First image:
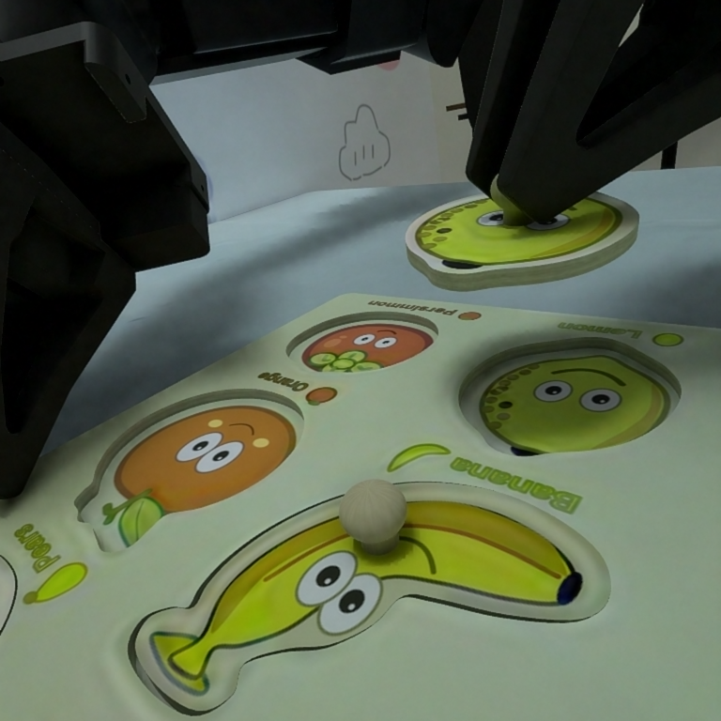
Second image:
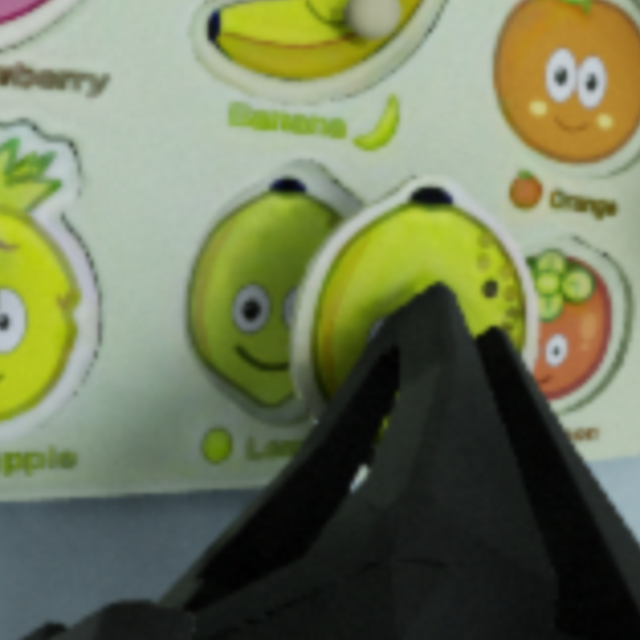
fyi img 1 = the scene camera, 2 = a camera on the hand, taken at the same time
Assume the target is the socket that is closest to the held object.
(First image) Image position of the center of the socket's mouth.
[561, 387]
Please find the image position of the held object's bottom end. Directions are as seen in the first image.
[515, 237]
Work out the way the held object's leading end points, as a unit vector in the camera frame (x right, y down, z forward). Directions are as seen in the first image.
[0.15, 0.84, 0.52]
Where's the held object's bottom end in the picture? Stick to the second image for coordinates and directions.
[415, 334]
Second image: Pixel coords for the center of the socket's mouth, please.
[293, 297]
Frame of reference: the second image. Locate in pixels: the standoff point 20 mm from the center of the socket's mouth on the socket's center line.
[330, 314]
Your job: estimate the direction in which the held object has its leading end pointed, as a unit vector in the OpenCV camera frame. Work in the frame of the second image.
[-0.45, -0.19, 0.87]
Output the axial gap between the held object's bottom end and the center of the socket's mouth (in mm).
38
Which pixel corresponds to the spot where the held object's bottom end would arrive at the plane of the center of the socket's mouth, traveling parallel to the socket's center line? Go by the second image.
[332, 299]
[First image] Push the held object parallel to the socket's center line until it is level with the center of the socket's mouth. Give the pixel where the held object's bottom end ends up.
[525, 380]
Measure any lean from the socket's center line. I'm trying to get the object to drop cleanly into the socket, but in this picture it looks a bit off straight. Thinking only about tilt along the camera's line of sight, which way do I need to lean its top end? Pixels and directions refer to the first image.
Away from the camera
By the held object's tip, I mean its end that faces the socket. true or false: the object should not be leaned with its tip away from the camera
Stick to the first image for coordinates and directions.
true
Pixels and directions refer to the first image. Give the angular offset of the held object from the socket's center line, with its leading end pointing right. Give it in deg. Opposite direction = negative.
-4
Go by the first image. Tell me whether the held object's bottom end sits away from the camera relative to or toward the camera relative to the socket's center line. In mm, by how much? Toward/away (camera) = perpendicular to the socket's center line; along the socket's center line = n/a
4 mm away
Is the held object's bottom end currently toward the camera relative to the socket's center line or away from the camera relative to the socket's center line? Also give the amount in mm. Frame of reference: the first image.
4 mm away
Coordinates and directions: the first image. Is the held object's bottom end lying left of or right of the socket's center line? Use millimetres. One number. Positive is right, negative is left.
-8
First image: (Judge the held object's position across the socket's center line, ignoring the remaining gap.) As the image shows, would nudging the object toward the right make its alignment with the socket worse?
No
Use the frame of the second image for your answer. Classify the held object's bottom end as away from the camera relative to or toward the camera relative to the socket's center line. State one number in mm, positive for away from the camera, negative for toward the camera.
9
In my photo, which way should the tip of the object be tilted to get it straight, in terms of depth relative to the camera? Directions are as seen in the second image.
Toward the camera
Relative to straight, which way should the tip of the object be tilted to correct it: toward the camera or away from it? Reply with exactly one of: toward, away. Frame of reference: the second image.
toward
